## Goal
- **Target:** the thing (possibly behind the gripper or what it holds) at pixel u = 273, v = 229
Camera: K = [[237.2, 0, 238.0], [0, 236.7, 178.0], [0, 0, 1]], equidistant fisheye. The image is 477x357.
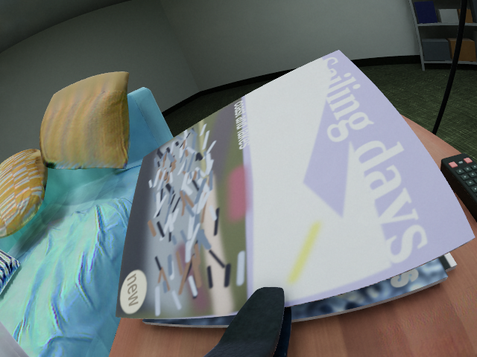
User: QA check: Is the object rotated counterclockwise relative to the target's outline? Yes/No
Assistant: No

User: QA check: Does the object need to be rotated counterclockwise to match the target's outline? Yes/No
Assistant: Yes

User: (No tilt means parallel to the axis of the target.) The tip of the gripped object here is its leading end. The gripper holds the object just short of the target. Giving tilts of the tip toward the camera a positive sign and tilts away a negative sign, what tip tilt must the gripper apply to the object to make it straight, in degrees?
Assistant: +18°

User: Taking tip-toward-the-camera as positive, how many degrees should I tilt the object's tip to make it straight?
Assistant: 18 degrees

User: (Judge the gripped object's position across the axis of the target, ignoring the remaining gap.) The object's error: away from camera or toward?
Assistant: Toward the camera.

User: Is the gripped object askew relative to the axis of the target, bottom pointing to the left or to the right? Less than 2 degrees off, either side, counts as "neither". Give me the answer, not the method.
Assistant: right

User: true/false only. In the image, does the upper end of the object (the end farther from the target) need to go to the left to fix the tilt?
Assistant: false
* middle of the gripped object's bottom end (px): (234, 180)
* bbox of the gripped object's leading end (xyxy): [119, 54, 471, 319]
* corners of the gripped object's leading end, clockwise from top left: (146, 157), (340, 54), (471, 240), (119, 319)
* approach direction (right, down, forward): [0.35, 0.81, 0.48]
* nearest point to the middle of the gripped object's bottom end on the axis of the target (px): (248, 165)
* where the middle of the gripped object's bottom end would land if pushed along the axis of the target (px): (263, 244)
